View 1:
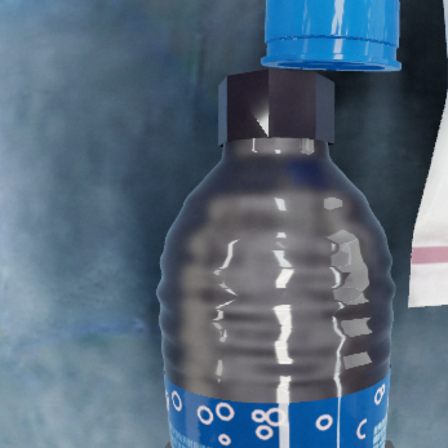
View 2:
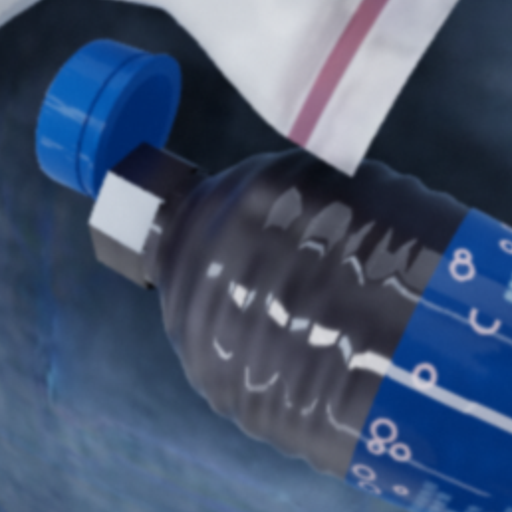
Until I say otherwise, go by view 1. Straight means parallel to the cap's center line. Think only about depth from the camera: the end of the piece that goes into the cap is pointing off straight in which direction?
Away from the camera

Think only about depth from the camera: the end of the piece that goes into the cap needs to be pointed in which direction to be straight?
Toward the camera

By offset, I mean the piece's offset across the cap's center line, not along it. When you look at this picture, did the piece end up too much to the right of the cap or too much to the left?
left

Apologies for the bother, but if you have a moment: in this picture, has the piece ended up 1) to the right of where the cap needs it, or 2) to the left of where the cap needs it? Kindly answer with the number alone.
2

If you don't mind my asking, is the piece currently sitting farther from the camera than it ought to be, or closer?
closer
